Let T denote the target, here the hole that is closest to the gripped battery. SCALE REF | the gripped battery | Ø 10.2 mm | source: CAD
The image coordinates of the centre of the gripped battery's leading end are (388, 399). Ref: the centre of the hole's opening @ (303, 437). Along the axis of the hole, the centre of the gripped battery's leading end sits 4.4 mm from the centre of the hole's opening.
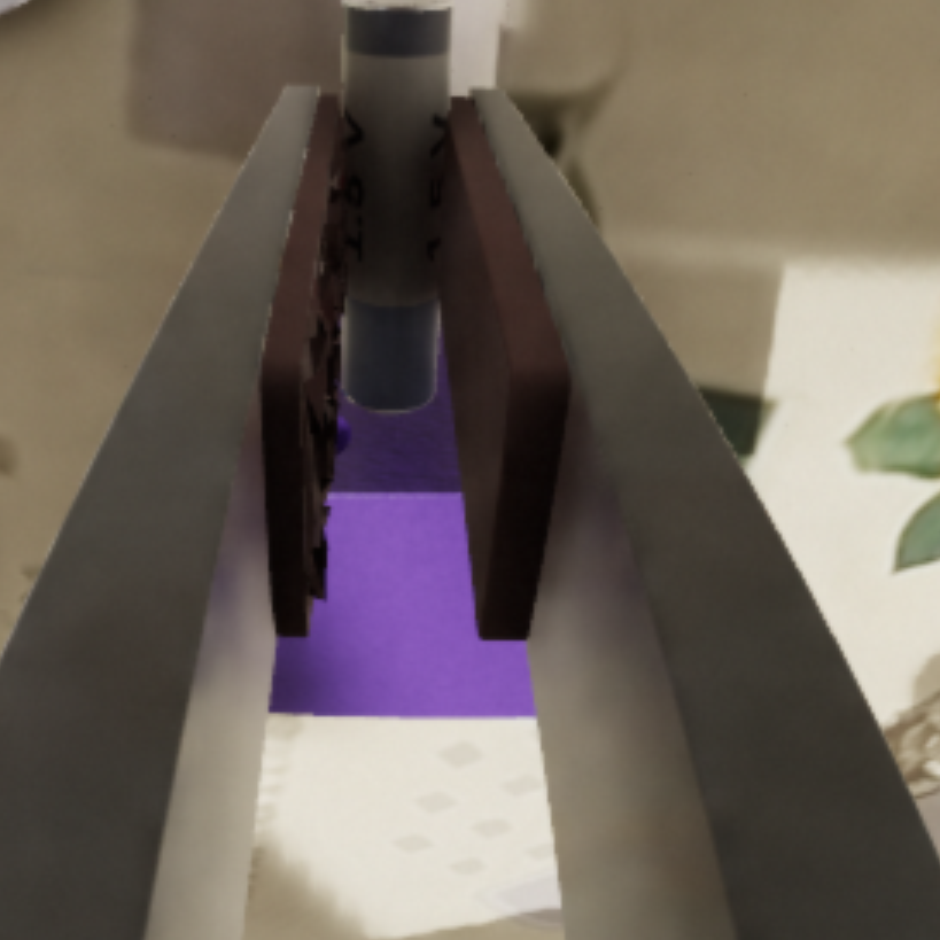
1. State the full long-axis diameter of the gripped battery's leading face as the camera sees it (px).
92 px
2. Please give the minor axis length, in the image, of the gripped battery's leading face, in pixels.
50 px
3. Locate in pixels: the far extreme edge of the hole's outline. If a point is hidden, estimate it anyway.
(302, 410)
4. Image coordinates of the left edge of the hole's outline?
(256, 441)
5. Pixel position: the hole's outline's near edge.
(305, 466)
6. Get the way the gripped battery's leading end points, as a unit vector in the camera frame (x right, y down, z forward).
[0.00, 0.88, 0.48]
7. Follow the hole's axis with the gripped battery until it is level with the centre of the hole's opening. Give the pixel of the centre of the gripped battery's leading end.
(391, 431)
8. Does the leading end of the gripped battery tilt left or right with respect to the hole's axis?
Left
